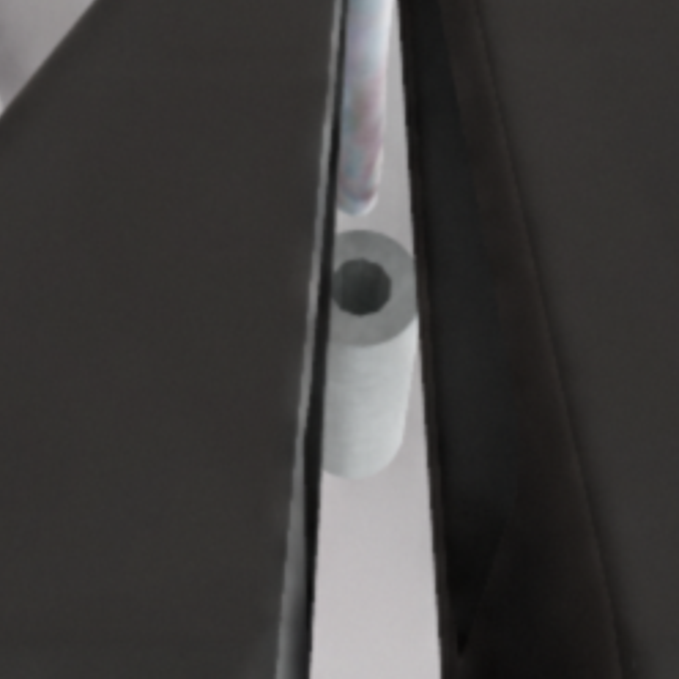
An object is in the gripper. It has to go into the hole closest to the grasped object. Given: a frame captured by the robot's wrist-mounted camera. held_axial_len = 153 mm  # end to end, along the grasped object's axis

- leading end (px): x=354, y=196
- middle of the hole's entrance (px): x=360, y=287
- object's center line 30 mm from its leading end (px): x=358, y=48
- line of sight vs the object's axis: 26°
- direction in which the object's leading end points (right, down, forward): [0.01, 0.59, 0.81]
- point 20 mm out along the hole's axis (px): x=366, y=202
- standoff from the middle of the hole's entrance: 0.2 cm
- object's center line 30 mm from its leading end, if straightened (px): x=362, y=51
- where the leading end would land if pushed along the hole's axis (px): x=354, y=205
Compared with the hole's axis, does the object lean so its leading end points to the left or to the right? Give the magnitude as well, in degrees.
right, 1°
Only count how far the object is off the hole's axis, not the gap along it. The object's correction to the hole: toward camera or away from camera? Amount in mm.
Toward camera, 9 mm.
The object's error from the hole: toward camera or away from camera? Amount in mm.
Away from camera, 9 mm.
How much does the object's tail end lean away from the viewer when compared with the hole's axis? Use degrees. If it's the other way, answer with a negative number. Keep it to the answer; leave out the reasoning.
0
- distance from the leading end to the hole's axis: 0.9 cm
